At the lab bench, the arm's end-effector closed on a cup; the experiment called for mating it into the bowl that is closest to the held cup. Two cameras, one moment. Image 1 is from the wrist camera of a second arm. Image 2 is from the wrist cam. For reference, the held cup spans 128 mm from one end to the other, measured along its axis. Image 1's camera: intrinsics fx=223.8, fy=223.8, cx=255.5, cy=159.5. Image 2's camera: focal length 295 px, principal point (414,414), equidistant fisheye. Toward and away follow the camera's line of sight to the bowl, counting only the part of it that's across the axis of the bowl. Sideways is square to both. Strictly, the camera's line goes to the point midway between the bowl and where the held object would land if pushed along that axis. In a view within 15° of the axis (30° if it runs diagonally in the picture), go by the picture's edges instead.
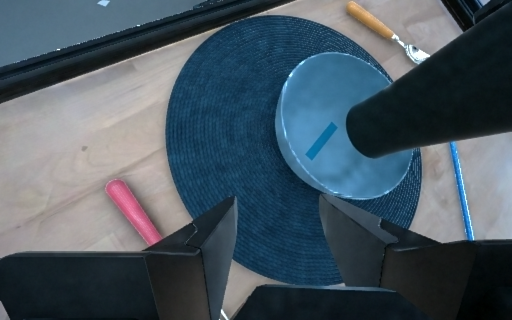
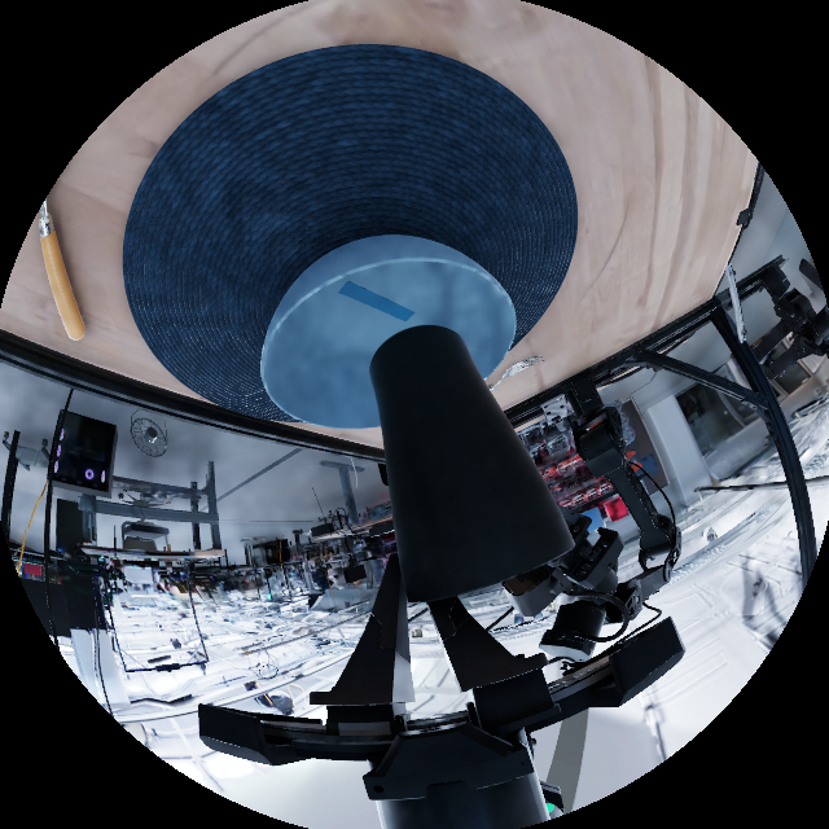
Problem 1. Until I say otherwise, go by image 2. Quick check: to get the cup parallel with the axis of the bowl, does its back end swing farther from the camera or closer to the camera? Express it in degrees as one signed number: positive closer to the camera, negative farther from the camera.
-7
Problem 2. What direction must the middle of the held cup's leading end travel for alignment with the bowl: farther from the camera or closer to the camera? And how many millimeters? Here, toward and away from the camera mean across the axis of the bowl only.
farther, 8.6 mm
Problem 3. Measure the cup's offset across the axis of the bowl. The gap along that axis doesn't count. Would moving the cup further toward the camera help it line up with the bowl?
No
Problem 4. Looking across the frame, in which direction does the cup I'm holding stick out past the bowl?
To the right.
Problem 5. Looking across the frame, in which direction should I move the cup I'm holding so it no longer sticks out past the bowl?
To the left.
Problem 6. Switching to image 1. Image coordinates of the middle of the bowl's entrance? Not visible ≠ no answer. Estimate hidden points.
(352,120)
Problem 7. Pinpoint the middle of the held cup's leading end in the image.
(366,131)
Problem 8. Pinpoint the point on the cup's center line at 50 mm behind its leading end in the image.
(413,111)
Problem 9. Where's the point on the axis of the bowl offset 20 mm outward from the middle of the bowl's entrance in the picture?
(366,113)
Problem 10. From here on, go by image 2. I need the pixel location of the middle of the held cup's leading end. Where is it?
(418,361)
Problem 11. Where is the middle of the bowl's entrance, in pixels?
(395,370)
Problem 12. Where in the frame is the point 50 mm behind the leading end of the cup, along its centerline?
(442,429)
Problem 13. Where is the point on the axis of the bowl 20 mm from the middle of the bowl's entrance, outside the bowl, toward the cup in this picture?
(403,395)
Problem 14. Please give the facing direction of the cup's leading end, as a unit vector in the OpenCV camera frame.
[-0.25, -0.81, 0.52]
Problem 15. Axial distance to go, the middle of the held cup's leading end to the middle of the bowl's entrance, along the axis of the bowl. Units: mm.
4.6 mm
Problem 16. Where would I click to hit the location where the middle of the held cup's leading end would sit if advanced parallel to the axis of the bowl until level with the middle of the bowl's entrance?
(416,355)
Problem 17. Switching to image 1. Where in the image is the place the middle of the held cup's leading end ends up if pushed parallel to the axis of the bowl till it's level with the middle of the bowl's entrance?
(363,132)
